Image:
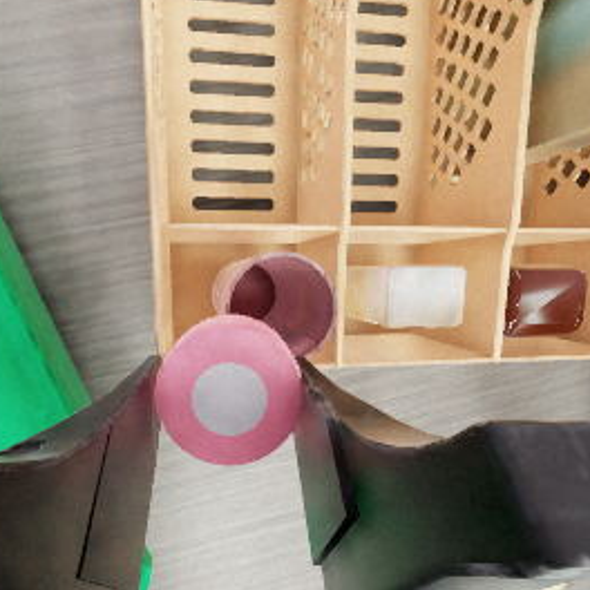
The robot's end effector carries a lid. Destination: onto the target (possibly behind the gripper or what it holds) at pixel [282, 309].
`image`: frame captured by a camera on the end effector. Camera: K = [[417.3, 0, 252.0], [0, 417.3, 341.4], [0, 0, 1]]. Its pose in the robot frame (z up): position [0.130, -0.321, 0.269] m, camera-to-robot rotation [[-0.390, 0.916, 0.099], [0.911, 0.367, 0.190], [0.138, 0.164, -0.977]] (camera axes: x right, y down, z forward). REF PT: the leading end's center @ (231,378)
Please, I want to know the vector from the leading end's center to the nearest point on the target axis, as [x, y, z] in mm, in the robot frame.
[-28.6, 8.7, 0.0]
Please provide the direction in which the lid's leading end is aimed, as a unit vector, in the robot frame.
[-0.04, 0.10, -0.99]
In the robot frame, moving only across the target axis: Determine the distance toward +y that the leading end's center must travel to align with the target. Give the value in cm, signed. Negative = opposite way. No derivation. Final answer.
0.87
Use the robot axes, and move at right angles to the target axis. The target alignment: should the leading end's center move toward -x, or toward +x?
-x
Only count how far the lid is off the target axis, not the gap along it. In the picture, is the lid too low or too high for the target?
It's too low in the picture.
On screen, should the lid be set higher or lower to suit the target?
higher
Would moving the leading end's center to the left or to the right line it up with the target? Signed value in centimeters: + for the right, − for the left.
1.92
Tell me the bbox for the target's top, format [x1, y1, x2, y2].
[225, 251, 337, 365]
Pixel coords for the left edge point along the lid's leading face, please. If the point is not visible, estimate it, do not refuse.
(167,378)
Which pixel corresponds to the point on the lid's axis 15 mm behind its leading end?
(230,390)
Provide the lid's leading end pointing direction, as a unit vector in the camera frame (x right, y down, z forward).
[-0.03, -0.16, 0.99]
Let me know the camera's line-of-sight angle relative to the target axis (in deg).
13
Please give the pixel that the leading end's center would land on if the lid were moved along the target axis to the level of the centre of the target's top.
(229,373)
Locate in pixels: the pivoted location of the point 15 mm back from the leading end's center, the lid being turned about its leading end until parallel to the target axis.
(235,390)
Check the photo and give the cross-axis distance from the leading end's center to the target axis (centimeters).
2.99
